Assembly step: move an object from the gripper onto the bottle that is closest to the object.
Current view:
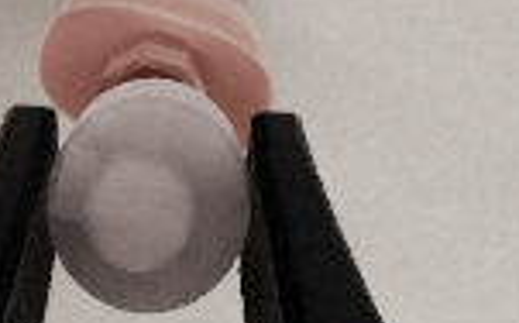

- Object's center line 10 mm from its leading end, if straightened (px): (149, 199)
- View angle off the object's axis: 16°
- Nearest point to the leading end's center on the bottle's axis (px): (141, 166)
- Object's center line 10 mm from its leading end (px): (149, 193)
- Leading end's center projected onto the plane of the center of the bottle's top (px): (158, 119)
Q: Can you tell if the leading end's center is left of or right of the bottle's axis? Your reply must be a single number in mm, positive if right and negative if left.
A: 2
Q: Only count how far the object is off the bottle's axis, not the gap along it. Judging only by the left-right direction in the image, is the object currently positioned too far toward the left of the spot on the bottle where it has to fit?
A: No
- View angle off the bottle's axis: 17°
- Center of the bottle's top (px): (149, 116)
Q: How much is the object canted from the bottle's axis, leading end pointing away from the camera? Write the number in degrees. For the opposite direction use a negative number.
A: 4
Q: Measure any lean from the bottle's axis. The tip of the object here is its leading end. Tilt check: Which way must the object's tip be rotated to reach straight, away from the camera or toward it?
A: The tip must be rotated 4° toward the camera.
